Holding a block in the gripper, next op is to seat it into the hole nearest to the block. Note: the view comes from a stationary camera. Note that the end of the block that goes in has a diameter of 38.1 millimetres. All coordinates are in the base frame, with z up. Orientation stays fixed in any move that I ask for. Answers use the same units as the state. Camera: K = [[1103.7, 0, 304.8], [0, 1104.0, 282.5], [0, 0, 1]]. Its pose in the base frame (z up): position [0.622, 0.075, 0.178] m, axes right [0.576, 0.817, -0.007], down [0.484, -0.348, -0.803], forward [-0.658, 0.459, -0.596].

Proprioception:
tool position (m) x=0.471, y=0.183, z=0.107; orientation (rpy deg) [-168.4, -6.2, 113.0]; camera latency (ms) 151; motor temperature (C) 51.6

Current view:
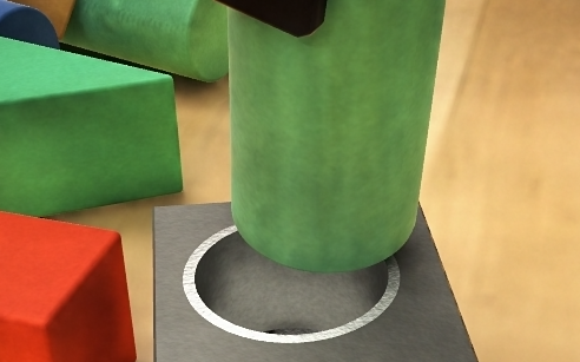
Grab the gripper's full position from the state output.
x=0.471, y=0.183, z=0.107
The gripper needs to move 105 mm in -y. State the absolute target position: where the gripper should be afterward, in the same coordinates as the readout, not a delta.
x=0.471, y=0.078, z=0.107
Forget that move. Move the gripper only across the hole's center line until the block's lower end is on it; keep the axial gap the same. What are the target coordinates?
x=0.477, y=0.170, z=0.107
